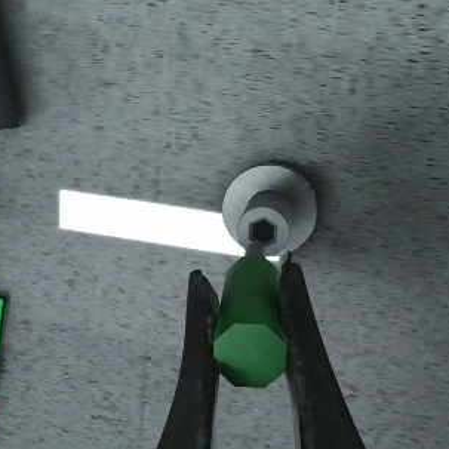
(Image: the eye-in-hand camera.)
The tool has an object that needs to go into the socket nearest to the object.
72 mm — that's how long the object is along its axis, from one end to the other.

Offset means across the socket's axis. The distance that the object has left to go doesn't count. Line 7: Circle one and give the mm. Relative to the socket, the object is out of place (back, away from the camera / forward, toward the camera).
Forward, toward the camera, 1.5 mm
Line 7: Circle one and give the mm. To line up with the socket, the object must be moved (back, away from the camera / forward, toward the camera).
Back, away from the camera, 1.5 mm
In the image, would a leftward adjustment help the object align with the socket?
No
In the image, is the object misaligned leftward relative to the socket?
Yes
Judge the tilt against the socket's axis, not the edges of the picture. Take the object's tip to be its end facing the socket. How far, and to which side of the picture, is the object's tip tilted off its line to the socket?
4.9° to the left
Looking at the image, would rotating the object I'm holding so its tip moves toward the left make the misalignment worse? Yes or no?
Yes
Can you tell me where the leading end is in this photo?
(254, 245)
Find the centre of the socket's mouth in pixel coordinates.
(262, 232)
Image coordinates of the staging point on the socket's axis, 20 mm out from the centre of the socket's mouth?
(258, 248)
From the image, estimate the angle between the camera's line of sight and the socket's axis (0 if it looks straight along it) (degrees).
17.7 degrees
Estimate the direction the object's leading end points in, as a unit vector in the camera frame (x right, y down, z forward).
[0.08, -0.27, 0.96]
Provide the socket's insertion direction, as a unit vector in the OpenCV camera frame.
[0.17, -0.25, 0.95]
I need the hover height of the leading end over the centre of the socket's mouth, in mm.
22.5 mm
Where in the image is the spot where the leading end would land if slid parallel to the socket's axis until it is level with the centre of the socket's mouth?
(260, 228)
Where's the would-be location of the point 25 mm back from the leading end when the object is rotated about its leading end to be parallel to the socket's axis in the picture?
(246, 271)
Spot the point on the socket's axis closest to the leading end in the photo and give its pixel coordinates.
(257, 250)
